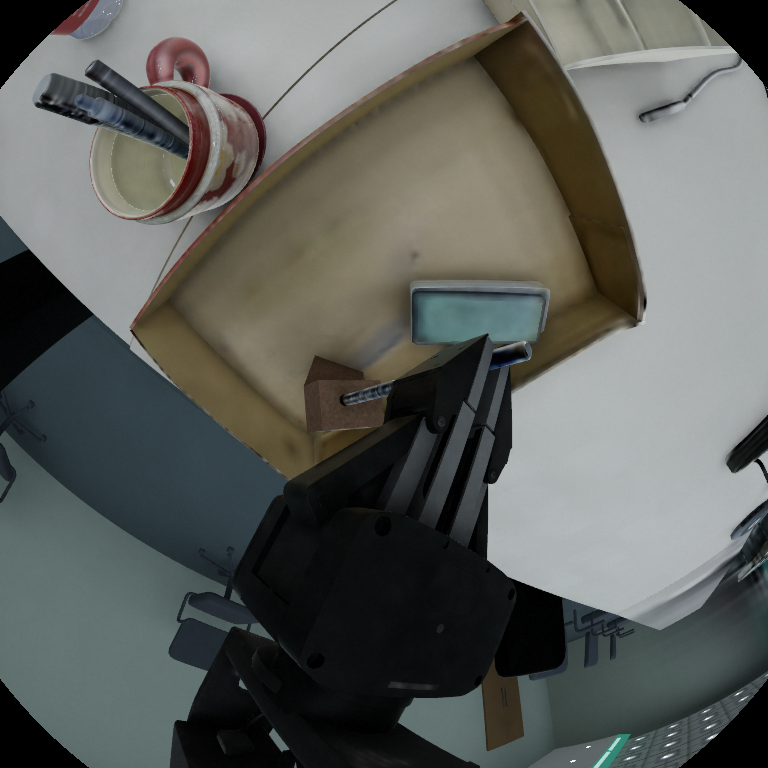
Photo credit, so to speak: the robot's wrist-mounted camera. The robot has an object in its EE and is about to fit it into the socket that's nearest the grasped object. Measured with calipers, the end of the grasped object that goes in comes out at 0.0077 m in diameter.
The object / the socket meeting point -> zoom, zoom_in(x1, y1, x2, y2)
zoom_in(280, 370, 380, 470)
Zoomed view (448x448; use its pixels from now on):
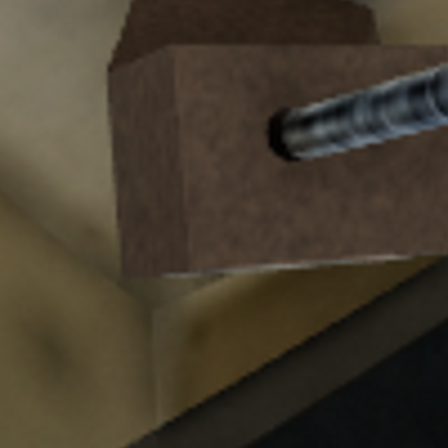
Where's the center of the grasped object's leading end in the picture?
(300, 134)
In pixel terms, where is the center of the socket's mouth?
(290, 134)
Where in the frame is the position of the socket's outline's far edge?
(313, 128)
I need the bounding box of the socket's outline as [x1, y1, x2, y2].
[266, 107, 314, 161]
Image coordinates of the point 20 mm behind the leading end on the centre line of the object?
(374, 114)
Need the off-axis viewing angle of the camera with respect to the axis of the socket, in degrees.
30
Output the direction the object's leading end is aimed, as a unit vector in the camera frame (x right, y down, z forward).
[-0.62, 0.19, 0.76]
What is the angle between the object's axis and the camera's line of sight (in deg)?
34
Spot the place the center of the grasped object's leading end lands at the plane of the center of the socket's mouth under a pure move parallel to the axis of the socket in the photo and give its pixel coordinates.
(282, 139)
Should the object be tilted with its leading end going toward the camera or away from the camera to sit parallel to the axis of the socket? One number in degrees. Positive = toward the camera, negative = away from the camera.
-4
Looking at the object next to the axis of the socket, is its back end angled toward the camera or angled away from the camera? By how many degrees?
4 degrees away
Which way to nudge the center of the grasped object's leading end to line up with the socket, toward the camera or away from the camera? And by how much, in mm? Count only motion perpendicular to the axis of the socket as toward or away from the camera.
1.7 mm away
